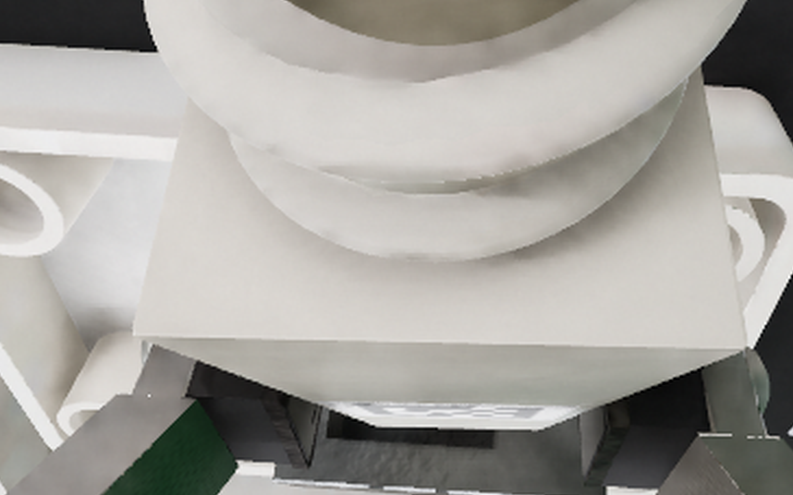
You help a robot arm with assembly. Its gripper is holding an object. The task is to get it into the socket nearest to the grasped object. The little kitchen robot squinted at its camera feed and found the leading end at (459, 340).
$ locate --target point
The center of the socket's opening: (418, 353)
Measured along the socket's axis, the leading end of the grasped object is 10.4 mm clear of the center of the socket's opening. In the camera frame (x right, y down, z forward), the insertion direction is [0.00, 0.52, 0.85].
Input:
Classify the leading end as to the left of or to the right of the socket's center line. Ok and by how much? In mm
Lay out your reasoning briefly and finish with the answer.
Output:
Leading end at (459, 340), socket at (418, 353)
Gap along the axis ≈ 10.4 mm
Pushed straight in, it lands at (459, 351)
Its miss has a component of 40.7 px to the right
Scale that way ≈ 4.92 px/mm
Offset = 40.7 / 4.92 = 8.3 mm
So: 8.3 mm right
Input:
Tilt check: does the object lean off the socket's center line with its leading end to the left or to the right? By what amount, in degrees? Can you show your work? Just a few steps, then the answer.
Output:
Leading end at (459, 340)
50 mm back along its center line: (456, 277)
If it were straight, that would be at (460, 252)
The difference has a component of 4.3 px to the left
At about 7.99 px/mm, that's 4.3 / 7.99 = 0.5 mm
Its back end leans asin(0.5 / 50) = 1° that way, so its leading end points to the right
So: 1° right
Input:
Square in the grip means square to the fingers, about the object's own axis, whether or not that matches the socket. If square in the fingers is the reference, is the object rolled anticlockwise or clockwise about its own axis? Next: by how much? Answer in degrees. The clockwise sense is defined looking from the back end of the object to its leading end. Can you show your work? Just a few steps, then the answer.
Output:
Across its leading end, its midline runs from (380, 338) to (538, 342)
Square in the fingers, that would run from (381, 335) to (538, 345)
So it's rolled about 2° anticlockwise
So: 2° anticlockwise
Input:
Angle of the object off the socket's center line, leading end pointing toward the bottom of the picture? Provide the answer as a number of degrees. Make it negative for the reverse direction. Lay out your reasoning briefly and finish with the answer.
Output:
Leading end at (459, 340)
50 mm back along its center line: (456, 277)
If it were straight, that would be at (460, 252)
The difference has a component of 24.6 px toward the bottom of the picture
At about 7.82 px/mm, that's 24.6 / 7.82 = 3.1 mm
Its back end leans asin(3.1 / 50) = 4° that way, so its leading end points toward the top of the picture
So: -4
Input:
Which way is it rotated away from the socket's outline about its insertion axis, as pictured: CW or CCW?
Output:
CCW
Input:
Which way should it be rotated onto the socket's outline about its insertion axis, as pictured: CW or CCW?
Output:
CW
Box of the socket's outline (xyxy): [325, 269, 501, 449]
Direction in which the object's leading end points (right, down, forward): [0.01, 0.47, 0.88]
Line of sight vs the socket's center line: 12°
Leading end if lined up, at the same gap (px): (416, 342)
